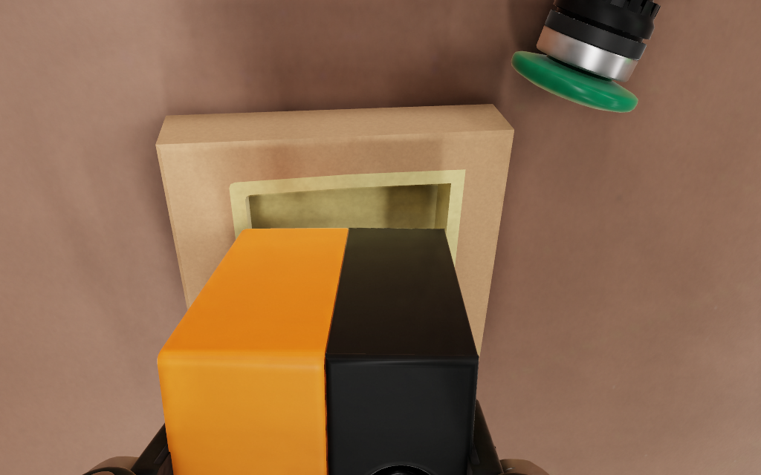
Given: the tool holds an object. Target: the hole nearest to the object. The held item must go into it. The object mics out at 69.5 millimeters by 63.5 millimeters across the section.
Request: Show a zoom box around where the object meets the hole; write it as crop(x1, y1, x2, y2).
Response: crop(150, 25, 600, 475)
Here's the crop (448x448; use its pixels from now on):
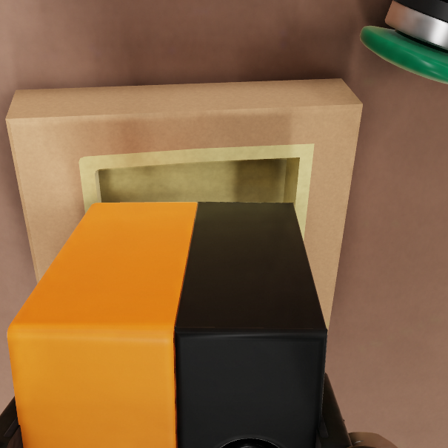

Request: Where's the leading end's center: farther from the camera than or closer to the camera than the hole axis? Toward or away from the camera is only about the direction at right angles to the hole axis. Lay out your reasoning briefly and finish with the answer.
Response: Leading end at [194, 297], hole at [199, 252]
Gap along the axis ≈ 13.8 mm
Pushed straight in, it lands at [190, 271]
Its miss has a component of 17.4 px farther from the camera
Scale that way ≈ 2.25 px/mm
Offset = 17.4 / 2.25 = 7.7 mm
Answer: Farther

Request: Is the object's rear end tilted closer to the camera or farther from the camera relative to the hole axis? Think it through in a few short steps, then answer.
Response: Leading end at [194, 297]
50 mm back along its center line: [181, 389]
If it were straight, that would be at [214, 420]
The difference has a component of 31.1 px closer to the camera
At about 2.5 px/mm, that's 31.1 / 2.5 = 12.4 mm
Its rear end leans asin(12.4 / 50) = 14° that way, so its leading end points farther from the camera
Answer: Closer

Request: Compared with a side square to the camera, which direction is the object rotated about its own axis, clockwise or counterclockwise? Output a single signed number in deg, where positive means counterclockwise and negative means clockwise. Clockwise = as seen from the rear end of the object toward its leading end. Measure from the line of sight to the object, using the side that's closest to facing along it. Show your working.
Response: Across its leading end, its midline runs from [99, 296] to [288, 298]
Square to the camera, that would run from [100, 284] to [287, 310]
So it's rolled about 8° counterclockwise
Answer: 8

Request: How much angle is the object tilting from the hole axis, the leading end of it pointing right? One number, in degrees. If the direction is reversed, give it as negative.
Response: 8

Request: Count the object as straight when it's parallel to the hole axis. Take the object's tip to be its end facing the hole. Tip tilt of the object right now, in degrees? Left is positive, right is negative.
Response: -8°
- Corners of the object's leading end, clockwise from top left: [93, 198], [293, 201], [284, 385], [106, 382]
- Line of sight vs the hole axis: 37°
